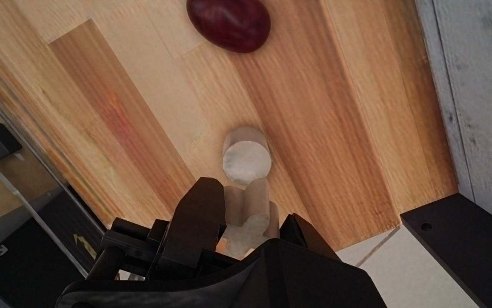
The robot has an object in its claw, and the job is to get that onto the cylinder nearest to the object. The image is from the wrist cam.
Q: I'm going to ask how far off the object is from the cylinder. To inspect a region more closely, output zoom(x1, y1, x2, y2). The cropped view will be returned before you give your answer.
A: zoom(160, 80, 350, 270)
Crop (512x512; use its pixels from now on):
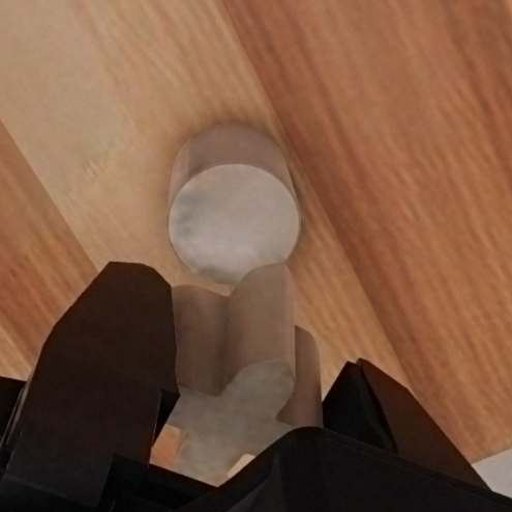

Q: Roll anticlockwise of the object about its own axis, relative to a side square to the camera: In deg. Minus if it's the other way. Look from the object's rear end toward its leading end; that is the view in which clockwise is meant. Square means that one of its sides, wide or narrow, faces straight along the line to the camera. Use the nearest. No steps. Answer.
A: 22

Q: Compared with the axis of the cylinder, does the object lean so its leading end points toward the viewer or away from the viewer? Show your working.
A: Leading end at (240, 323)
20 mm back along its center line: (233, 405)
If it were straight, that would be at (244, 387)
The difference has a component of 18.3 px away from the viewer
At about 5.06 px/mm, that's 18.3 / 5.06 = 3.6 mm
Its rear end leans asin(3.6 / 20) = 10° that way, so its leading end points toward the viewer
=> toward

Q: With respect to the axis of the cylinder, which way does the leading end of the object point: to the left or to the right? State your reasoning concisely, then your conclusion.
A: Leading end at (240, 323)
20 mm back along its center line: (233, 405)
If it were straight, that would be at (244, 387)
The difference has a component of 12.6 px to the left
At about 6.06 px/mm, that's 12.6 / 6.06 = 2.1 mm
Its rear end leans asin(2.1 / 20) = 6° that way, so its leading end points to the right
=> right

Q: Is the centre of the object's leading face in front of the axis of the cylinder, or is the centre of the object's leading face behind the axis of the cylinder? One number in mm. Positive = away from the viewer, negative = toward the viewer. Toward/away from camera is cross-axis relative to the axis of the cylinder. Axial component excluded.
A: 9.9

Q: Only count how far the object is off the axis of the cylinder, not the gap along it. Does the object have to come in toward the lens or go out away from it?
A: in

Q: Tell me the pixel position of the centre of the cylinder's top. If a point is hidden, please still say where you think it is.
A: (233, 226)

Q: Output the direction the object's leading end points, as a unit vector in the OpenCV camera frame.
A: [0.06, -0.53, 0.84]

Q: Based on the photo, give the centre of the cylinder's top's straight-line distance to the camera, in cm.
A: 15.9 cm

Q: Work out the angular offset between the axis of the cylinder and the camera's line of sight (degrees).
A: 24

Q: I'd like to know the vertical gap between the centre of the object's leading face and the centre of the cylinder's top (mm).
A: 23.1

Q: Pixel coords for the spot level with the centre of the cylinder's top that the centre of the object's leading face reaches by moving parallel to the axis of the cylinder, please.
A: (235, 268)
